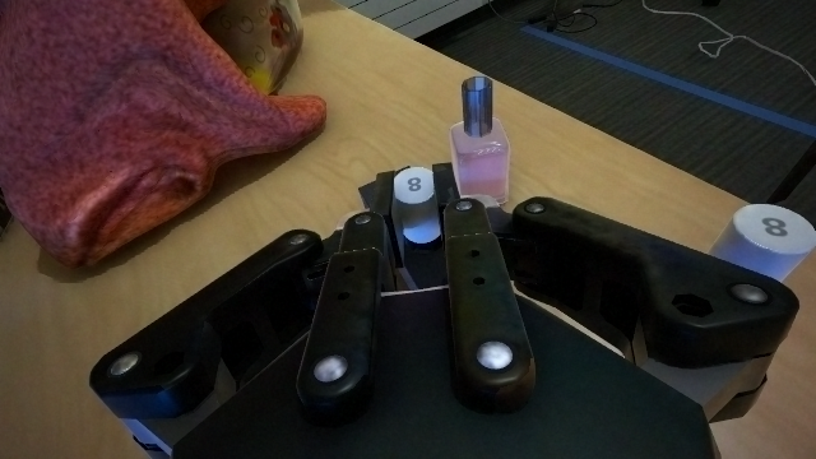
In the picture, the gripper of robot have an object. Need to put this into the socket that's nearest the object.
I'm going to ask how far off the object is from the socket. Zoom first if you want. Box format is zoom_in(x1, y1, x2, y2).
zoom_in(360, 120, 520, 280)
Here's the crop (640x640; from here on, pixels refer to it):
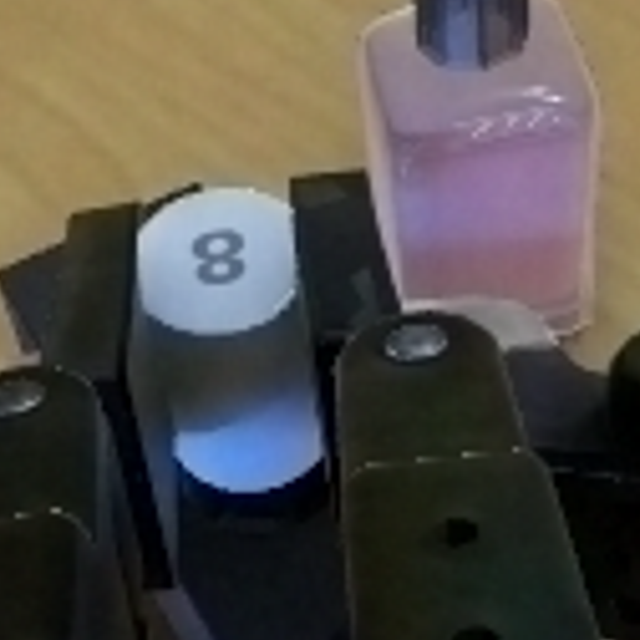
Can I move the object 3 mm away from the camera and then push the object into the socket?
No. Swing the object's tail end 8.9° away from the camera, pivoting on its bottom. Then make that move, and slide it straight in.
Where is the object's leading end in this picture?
[251, 418]
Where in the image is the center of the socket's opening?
[264, 463]
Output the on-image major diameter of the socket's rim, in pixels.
170 px
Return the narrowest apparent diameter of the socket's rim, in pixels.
130 px
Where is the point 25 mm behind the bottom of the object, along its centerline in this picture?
[222, 274]
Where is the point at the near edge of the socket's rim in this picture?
[278, 530]
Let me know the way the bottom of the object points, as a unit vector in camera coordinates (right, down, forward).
[0.14, 0.52, 0.84]
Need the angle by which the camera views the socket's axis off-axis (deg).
39.8°
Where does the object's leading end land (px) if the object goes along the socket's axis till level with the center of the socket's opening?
[265, 488]
